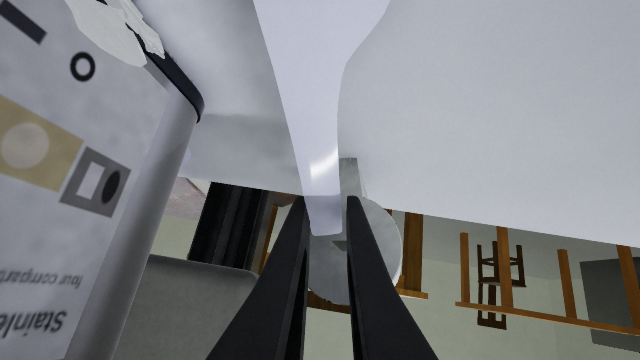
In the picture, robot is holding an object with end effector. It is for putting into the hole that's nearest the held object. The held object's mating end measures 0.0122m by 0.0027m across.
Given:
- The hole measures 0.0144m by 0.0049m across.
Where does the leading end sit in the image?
[327, 233]
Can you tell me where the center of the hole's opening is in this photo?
[345, 245]
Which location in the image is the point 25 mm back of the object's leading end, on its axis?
[325, 211]
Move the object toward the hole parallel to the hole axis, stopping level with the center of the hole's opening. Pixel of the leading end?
[335, 241]
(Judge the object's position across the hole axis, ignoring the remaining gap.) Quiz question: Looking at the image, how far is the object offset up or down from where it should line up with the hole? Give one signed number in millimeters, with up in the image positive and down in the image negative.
+2 mm
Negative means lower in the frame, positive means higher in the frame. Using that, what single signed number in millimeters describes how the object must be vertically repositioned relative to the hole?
-2 mm
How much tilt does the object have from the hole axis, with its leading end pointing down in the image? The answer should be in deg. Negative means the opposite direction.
4.2
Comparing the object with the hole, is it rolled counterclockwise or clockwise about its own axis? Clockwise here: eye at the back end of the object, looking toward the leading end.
Counterclockwise
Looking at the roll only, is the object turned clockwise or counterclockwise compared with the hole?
Counterclockwise
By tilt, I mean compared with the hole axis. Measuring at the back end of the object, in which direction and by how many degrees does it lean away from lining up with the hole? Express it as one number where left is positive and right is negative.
-12.1°
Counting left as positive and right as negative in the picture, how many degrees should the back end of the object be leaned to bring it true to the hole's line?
12.1°
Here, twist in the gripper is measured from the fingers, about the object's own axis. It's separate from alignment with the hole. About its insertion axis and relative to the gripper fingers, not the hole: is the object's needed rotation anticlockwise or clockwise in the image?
clockwise
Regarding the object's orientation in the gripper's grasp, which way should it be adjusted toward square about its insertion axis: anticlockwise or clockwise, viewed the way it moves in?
Clockwise
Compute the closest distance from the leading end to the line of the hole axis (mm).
5
